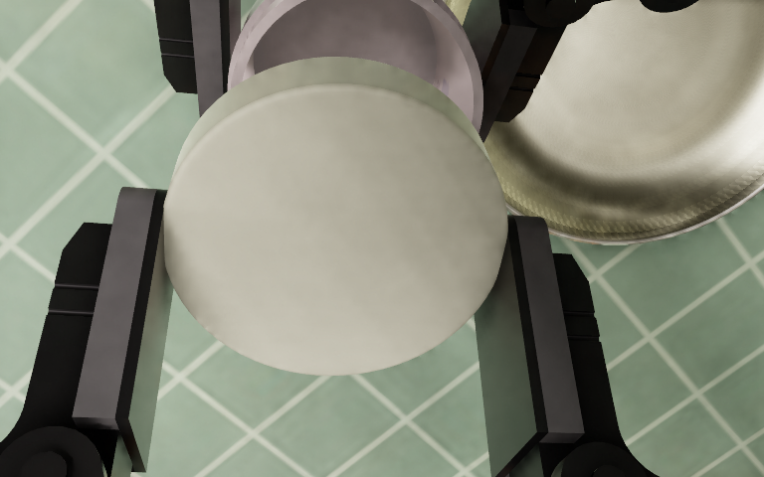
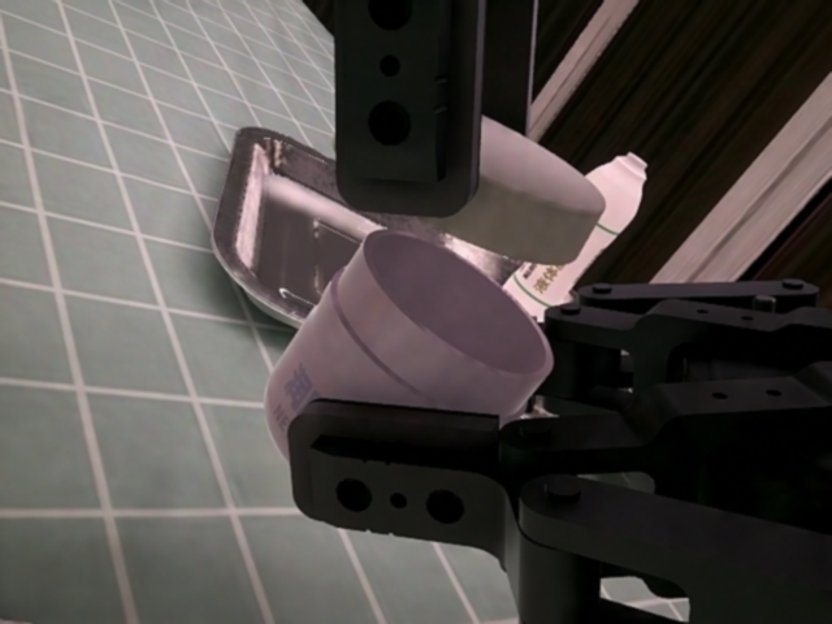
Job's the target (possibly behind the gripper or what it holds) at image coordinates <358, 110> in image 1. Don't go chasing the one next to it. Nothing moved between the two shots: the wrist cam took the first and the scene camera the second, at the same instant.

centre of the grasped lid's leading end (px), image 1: (335, 210)
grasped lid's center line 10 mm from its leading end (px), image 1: (337, 244)
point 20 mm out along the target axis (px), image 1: (367, 145)
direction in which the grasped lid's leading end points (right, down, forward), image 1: [-0.08, -0.54, 0.84]
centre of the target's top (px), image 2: (461, 299)
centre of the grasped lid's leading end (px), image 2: (457, 193)
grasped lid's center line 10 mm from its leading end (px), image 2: (479, 147)
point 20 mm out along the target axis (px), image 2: (519, 219)
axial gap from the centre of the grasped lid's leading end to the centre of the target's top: 16.1 mm
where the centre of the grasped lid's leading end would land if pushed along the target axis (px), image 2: (414, 257)
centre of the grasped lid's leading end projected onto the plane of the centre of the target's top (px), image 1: (331, 176)
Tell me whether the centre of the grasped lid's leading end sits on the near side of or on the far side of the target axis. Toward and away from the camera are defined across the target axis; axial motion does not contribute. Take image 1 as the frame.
far side
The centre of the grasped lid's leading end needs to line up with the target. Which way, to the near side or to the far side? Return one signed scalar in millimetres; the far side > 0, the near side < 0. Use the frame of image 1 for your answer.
-11.4
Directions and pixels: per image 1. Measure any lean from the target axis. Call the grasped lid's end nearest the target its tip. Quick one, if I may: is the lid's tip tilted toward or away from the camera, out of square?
Toward
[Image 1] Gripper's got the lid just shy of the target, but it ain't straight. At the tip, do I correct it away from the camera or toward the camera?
Away
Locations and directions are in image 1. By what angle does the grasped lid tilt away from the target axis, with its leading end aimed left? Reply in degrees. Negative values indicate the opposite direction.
-2
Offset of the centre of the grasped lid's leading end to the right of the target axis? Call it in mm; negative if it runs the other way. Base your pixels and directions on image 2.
-12.7
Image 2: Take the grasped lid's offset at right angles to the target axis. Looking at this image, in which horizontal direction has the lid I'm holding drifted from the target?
To the left.
